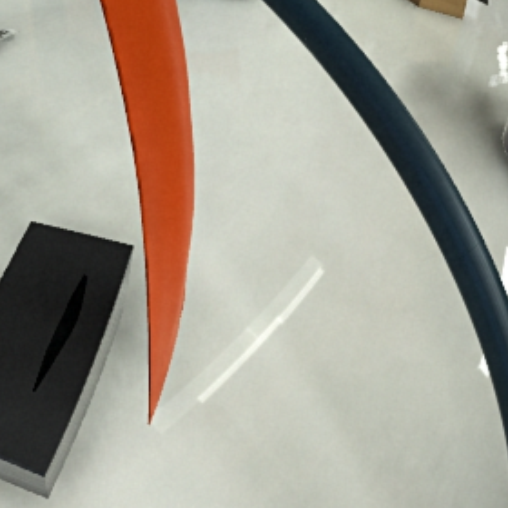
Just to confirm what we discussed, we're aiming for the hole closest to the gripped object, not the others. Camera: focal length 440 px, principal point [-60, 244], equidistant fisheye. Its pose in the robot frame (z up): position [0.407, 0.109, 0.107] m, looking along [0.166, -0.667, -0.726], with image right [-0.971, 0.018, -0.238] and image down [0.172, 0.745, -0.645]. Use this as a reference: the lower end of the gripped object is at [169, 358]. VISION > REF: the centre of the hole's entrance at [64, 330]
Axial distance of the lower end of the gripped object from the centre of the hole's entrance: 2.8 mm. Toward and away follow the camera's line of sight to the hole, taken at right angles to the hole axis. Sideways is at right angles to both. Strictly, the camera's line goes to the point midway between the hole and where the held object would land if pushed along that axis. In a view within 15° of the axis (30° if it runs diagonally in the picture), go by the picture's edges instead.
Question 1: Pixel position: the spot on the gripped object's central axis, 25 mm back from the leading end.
[173, 267]

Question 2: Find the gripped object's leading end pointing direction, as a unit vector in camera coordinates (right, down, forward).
[0.38, 0.67, 0.64]

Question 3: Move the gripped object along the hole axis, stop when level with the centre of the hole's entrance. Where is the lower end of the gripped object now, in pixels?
[166, 365]

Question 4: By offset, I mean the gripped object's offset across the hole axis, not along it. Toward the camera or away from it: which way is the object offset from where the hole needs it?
Toward

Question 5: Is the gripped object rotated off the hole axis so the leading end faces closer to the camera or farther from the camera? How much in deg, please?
0.8° closer

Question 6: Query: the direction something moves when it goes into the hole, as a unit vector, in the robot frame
[0.00, 0.00, -1.00]

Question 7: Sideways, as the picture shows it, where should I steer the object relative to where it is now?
Further left

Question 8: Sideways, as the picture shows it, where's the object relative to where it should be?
Too far right

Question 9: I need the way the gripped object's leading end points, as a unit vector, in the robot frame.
[-0.15, 0.08, -0.98]

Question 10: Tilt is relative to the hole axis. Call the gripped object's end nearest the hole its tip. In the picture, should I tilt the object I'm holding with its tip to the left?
Yes

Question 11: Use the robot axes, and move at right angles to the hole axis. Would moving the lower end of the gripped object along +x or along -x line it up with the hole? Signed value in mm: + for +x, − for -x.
17.2

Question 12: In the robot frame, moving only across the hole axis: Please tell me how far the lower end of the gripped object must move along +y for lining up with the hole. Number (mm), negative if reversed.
-11.2

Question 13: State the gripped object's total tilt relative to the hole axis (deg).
10.0
